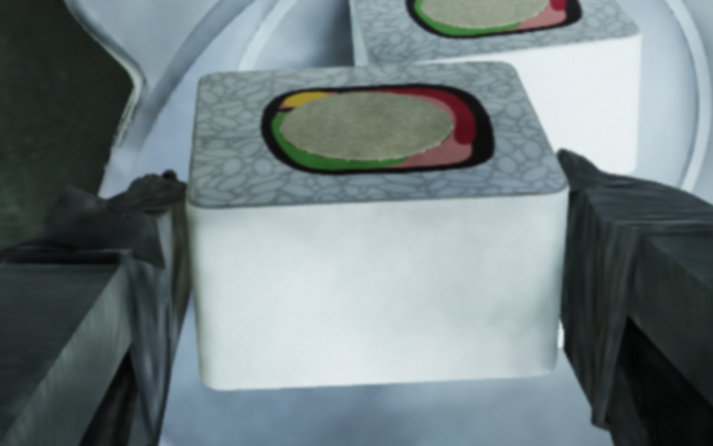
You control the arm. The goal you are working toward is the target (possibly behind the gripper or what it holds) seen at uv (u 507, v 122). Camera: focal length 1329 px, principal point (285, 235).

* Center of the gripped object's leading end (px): (350, 163)
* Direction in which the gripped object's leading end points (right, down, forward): [-0.02, -0.46, 0.89]
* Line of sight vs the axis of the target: 29 degrees
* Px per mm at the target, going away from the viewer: 6.3
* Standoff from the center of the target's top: 3.6 mm
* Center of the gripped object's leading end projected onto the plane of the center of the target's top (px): (348, 151)
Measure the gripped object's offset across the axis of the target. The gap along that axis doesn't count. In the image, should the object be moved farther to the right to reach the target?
Yes
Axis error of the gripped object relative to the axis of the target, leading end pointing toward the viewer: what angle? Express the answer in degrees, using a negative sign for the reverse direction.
-4
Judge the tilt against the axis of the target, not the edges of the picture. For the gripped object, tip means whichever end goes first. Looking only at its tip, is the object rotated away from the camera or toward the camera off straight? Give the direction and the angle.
Away from the camera, 4°
